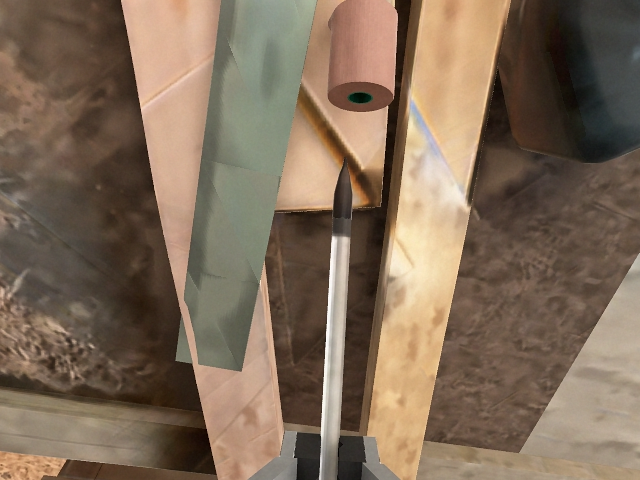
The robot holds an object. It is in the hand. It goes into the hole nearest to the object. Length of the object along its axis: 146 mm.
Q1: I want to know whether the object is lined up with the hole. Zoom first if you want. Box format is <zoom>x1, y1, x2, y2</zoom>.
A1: <zoom>250, 60, 450, 260</zoom>
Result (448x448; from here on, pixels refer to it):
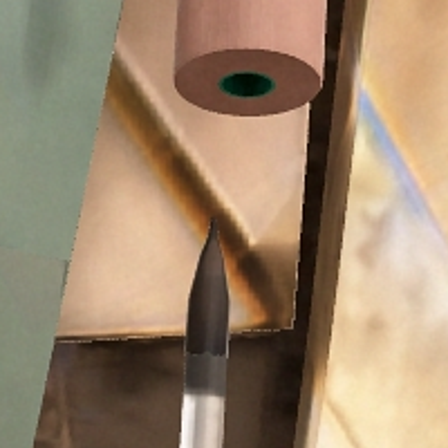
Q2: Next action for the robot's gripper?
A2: Tilt the object's rear end 3.3° toward the camera, pivoting on its leading end. Move the object 5 mm right and 3 mm toward the camera. Then guide it straight in.
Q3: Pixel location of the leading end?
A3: [213, 217]
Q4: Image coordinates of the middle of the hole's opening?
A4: [246, 85]
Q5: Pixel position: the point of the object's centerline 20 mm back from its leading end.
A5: [207, 329]
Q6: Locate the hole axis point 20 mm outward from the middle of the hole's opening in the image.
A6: [240, 194]
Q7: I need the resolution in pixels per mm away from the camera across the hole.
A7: 2.6
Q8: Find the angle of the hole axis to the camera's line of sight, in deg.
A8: 64.2
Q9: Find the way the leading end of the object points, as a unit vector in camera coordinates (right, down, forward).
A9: [0.06, -1.00, 0.04]
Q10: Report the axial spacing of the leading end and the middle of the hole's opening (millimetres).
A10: 23
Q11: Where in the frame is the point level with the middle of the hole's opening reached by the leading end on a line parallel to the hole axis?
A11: [220, 93]
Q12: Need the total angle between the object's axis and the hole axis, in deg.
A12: 3.3
